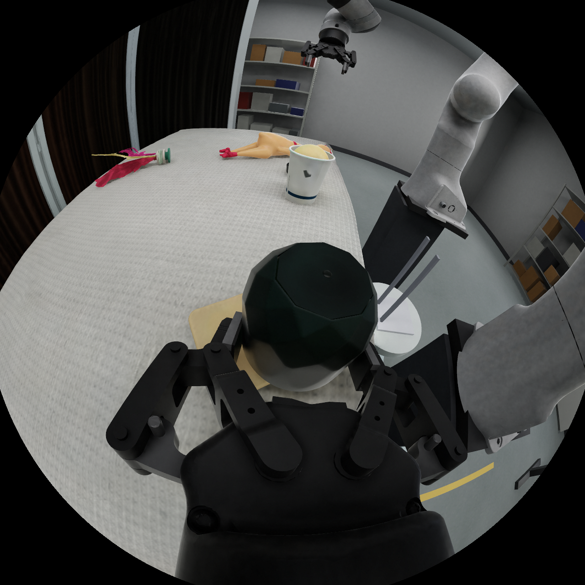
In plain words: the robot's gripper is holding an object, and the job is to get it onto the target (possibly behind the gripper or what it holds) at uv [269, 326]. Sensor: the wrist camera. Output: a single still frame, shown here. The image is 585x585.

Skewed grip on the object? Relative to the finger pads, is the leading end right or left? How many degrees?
right, 1 degree
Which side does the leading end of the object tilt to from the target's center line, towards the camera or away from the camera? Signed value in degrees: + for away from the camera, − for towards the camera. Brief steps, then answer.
Leading end at (297, 337)
50 mm back along its center line: (316, 295)
If it were straight, that would be at (317, 296)
The difference has a component of 0.9 px away from the camera
At about 1.56 px/mm, that's 0.9 / 1.56 = 0.6 mm
Its upper end leans asin(0.6 / 50) = 1° that way, so its leading end points towards the camera
=> -1
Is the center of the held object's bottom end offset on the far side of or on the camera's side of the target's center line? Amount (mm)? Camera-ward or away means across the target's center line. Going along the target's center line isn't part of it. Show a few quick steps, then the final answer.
Leading end at (297, 337), target at (269, 326)
Gap along the axis ≈ 9.8 mm
Pushed straight on, it lands at (294, 342)
Its miss has a component of 8.3 px towards the camera
Scale that way ≈ 1.2 px/mm
Offset = 8.3 / 1.2 = 6.9 mm
=> camera's side, 6.9 mm
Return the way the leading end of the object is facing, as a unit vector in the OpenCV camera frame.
[-0.18, 0.60, 0.78]
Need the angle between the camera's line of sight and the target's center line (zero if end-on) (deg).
28 degrees
